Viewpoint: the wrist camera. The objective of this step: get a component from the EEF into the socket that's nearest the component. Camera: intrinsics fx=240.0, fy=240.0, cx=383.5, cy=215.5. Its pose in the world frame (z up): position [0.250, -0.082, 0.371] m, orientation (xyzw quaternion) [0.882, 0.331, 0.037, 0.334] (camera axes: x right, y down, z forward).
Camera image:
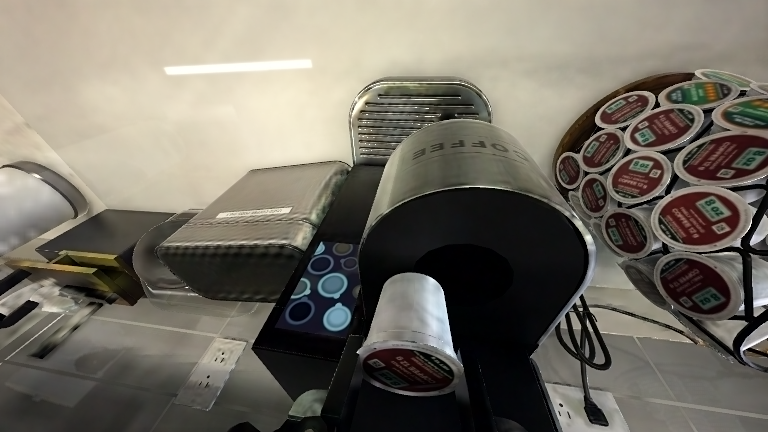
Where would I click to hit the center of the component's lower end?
(412, 291)

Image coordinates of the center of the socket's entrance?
(460, 278)

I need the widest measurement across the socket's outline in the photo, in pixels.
102 px

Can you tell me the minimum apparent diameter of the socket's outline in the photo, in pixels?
62 px

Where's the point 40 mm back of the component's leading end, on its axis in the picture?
(407, 360)

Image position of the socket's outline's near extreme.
(463, 242)

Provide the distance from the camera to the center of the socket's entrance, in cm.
14.9 cm

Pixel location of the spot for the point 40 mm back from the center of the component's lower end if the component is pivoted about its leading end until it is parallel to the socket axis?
(407, 362)

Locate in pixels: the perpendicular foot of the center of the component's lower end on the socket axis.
(461, 284)

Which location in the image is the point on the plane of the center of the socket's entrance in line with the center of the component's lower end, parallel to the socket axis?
(413, 284)

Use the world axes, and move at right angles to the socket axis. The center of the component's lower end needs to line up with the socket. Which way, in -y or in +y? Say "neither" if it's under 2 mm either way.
+y

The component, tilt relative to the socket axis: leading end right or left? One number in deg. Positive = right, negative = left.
-1

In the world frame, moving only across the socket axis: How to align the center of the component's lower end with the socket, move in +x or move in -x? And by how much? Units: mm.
+x, 13 mm

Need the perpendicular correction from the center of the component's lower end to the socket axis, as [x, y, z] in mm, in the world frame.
[13.2, 25.5, 0.0]

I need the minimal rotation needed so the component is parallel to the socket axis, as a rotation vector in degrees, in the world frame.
[3, 2, 0]

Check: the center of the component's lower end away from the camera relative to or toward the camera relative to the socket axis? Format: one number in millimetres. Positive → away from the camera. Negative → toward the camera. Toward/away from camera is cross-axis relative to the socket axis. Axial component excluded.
8

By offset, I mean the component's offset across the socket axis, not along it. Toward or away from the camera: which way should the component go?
Toward the camera

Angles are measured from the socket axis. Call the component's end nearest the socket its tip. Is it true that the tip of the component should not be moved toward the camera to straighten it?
No

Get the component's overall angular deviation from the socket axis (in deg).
4°
